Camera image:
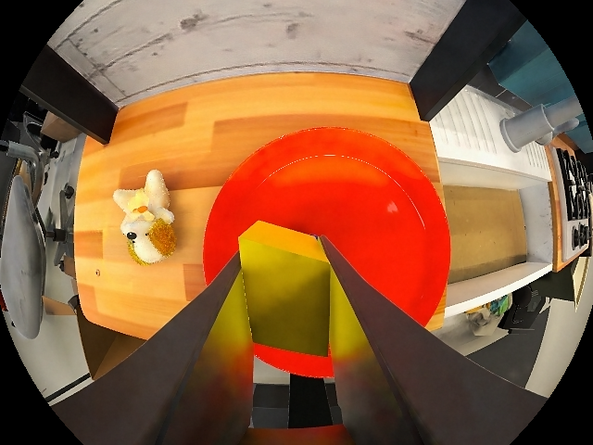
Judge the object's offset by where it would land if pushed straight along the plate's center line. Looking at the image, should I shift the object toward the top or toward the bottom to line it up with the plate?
Shift it toward the top of the image.
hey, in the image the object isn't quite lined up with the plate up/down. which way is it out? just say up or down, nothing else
down
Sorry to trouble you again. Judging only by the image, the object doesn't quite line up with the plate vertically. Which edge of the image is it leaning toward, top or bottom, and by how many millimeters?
Bottom, 1.0 mm
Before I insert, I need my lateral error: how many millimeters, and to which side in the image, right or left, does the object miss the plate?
33.3 mm, left
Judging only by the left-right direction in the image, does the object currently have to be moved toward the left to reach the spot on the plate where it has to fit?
No
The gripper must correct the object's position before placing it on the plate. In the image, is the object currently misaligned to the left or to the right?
To the left
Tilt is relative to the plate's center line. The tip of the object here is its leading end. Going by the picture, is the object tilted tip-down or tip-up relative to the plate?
tip-up
